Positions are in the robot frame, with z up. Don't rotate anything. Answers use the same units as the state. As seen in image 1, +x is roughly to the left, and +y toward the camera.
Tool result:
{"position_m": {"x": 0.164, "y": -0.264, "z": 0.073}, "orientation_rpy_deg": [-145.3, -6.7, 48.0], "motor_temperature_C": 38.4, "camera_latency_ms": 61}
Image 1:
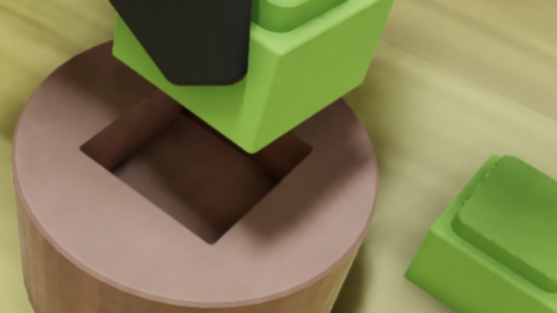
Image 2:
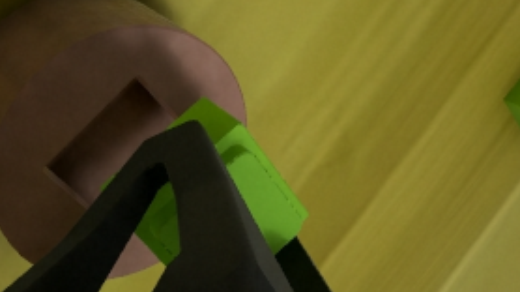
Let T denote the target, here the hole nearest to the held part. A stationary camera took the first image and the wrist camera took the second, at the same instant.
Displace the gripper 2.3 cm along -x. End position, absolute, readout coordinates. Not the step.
{"x": 0.141, "y": -0.264, "z": 0.073}
